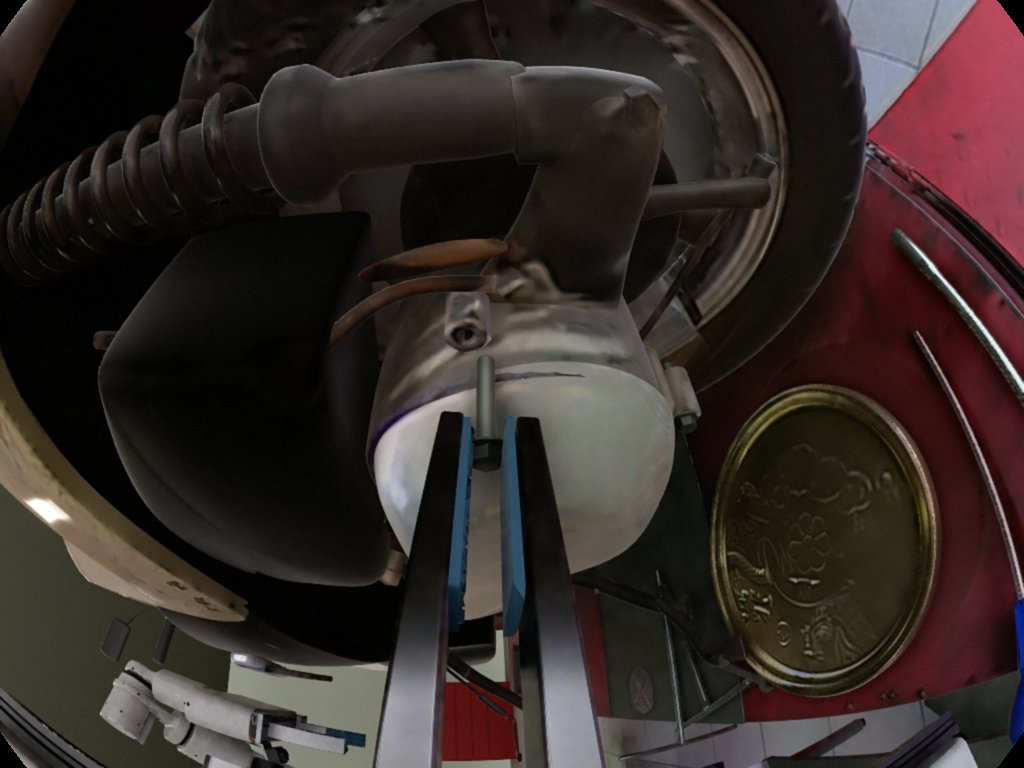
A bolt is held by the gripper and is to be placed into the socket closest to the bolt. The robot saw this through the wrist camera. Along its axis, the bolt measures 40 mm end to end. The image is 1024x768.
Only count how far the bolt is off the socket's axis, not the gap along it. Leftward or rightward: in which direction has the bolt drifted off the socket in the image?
Rightward
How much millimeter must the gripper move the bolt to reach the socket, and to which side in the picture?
6.8 mm to the left
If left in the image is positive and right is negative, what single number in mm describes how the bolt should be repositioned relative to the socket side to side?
+6.8 mm
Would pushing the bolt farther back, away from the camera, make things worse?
Yes
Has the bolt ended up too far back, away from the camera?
Yes
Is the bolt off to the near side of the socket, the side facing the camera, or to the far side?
far
